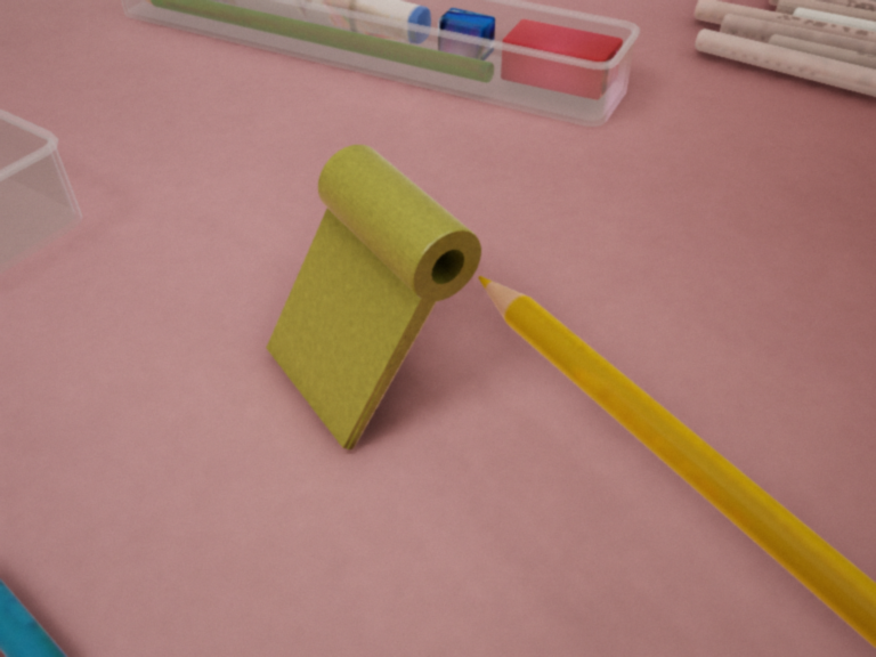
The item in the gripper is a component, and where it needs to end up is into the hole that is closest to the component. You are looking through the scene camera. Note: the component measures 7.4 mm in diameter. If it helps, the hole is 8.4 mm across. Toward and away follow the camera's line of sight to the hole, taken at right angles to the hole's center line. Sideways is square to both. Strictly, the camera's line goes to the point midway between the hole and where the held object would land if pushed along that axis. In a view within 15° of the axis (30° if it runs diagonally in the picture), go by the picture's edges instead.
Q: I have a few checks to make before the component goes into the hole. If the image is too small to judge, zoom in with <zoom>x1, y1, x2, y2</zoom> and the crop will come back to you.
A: <zoom>390, 230, 560, 400</zoom>
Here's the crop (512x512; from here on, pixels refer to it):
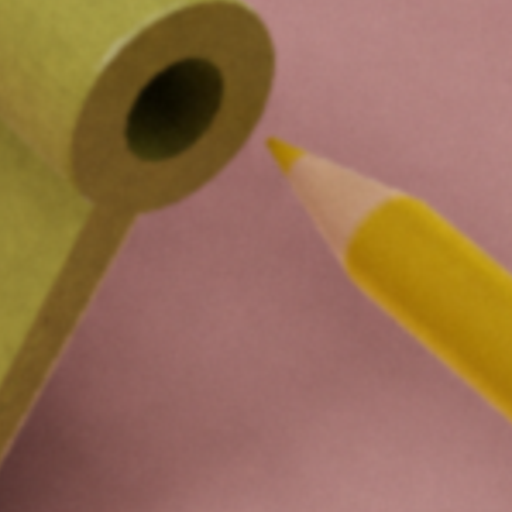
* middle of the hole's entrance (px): [175, 110]
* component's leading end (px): [269, 141]
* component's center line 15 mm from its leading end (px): [402, 254]
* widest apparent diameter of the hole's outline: 121 px
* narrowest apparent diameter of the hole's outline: 75 px
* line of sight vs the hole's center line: 51°
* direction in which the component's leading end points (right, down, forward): [-0.58, -0.56, 0.59]

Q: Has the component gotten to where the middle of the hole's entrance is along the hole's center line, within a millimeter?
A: yes
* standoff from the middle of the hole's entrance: 0 mm
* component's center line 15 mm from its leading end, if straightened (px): [400, 256]

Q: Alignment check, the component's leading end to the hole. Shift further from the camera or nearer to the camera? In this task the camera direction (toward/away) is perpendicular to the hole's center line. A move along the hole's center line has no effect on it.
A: nearer

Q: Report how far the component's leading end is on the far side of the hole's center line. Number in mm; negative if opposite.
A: 10

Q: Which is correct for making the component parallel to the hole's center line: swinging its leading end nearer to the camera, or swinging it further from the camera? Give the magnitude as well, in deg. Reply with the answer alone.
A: 0°

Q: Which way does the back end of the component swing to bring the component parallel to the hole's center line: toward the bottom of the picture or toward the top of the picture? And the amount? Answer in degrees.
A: 1° down
